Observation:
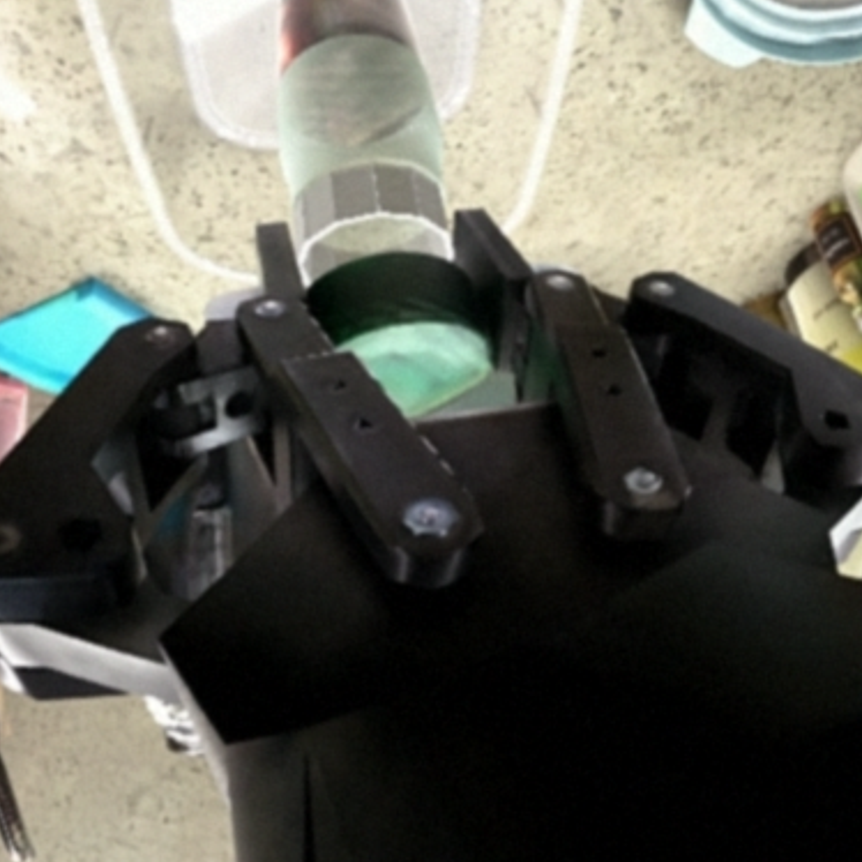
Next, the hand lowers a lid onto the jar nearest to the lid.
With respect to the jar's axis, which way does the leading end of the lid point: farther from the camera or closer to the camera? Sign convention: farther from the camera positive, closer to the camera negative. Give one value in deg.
6
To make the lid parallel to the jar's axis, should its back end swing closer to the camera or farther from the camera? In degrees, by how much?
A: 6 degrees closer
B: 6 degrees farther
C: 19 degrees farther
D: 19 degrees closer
B
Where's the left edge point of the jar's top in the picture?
[297, 271]
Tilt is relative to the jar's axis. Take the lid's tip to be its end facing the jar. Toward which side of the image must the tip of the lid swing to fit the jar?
Right
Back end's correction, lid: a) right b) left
b
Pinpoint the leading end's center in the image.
[383, 313]
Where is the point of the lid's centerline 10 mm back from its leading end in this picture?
[391, 351]
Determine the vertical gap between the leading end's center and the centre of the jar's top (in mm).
13
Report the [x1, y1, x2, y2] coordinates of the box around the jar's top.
[297, 212, 453, 302]
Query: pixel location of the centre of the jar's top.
[375, 261]
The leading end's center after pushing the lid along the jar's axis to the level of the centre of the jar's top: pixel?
[376, 262]
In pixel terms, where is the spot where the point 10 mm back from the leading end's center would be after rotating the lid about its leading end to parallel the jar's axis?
[388, 354]
